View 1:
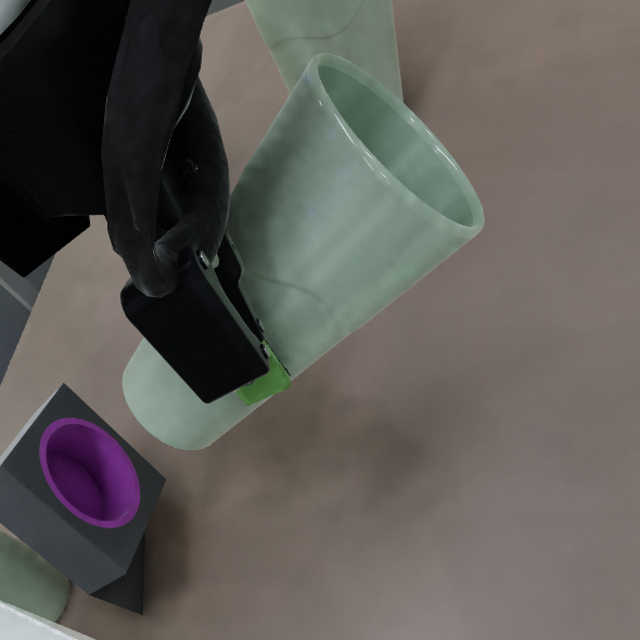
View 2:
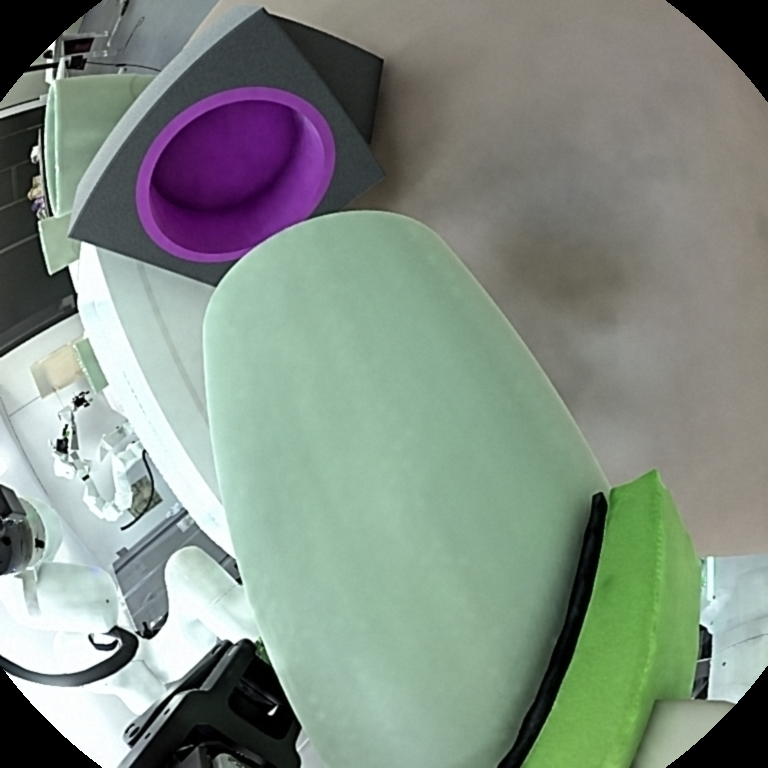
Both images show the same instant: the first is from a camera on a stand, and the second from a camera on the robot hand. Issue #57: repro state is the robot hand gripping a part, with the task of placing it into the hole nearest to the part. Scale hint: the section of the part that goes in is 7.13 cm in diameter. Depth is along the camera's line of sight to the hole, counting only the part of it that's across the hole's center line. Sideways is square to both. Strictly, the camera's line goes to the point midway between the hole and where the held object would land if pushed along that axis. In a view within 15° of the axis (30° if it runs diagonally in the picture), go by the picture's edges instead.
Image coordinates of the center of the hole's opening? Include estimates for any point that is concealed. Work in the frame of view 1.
(92, 471)
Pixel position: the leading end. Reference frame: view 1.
(170, 403)
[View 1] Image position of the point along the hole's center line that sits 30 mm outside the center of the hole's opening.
(120, 448)
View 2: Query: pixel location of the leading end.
(332, 313)
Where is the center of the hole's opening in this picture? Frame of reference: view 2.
(240, 185)
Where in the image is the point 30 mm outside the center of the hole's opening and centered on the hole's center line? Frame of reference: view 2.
(262, 227)
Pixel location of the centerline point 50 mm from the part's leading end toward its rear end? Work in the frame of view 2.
(410, 502)
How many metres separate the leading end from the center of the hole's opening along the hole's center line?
0.0747 m
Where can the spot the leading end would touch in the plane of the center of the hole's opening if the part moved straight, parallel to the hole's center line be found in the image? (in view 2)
(250, 172)
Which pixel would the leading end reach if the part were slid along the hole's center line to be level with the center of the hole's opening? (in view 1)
(95, 465)
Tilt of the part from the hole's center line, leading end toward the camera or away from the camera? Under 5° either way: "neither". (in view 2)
Away
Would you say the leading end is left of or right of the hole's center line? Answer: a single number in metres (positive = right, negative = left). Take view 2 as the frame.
0.0058
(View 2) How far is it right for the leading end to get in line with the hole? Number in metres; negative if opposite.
-0.0058
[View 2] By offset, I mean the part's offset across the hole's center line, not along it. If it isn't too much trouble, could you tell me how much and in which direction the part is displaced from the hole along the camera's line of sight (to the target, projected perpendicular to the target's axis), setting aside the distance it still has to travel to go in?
2.9 mm toward the camera
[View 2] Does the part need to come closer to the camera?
No.
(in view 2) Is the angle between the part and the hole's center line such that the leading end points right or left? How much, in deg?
Right, 7°
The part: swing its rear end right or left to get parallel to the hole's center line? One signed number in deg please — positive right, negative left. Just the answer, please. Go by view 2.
7
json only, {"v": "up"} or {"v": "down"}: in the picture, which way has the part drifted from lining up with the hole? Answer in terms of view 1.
{"v": "up"}
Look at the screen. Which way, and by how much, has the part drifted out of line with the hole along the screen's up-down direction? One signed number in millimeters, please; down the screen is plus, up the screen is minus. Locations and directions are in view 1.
-2.3 mm
